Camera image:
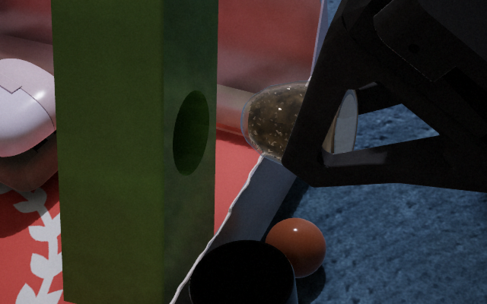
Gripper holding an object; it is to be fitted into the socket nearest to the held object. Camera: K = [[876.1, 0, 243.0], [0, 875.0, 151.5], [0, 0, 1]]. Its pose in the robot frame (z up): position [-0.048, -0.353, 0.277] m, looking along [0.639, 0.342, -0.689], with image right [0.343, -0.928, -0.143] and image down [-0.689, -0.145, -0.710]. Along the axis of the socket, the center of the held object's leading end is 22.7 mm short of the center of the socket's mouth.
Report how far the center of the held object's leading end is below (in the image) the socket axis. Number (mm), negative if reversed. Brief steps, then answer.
Leading end at [246, 118], socket at [191, 133]
Gap along the axis ≈ 22.7 mm
Pushed straight in, it lands at [185, 109]
Its miss has a component of 22.2 px up in the image
Scale that way ≈ 2.85 px/mm
Offset = 22.2 / 2.85 = 7.8 mm
Answer: -7.8
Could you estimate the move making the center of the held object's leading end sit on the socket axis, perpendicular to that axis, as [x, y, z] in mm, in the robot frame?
[0.1, 0.0, -11.2]
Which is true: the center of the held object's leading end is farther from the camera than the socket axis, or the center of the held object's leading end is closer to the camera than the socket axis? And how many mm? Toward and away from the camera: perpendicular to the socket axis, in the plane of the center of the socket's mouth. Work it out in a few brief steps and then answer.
Leading end at [246, 118], socket at [191, 133]
Gap along the axis ≈ 22.7 mm
Pushed straight in, it lands at [185, 109]
Its miss has a component of 9.3 px closer to the camera
Scale that way ≈ 1.16 px/mm
Offset = 9.3 / 1.16 = 8.0 mm
Answer: 8.0 mm closer
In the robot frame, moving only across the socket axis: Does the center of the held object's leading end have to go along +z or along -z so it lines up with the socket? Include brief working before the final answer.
Move down in the image ≈ 7.8 mm, along [-0.71, 0.00, -0.70]
Move farther from the camera ≈ 8.1 mm, along [0.70, 0.00, -0.71]
z: 7.8 × -0.7 + 8.1 × -0.71 = -11.2 mm
Answer: -z
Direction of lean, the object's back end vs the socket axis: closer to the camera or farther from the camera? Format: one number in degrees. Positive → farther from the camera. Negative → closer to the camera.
-1
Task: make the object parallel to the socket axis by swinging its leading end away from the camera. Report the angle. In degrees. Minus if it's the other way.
-1
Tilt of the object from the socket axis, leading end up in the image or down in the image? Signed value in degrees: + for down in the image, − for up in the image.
1
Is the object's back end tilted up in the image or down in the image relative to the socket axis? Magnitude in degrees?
1 degree up
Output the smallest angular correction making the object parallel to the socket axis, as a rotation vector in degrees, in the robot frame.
[1, 0, 0]
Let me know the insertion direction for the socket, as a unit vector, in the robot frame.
[0.00, 1.00, 0.00]
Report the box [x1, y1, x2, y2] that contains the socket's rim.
[172, 90, 209, 175]
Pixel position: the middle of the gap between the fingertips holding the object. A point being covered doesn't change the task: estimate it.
[312, 137]
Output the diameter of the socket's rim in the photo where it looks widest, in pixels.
86
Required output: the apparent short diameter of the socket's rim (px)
34
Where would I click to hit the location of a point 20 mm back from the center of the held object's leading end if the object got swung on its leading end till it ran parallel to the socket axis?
[303, 126]
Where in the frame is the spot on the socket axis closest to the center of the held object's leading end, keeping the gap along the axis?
[251, 142]
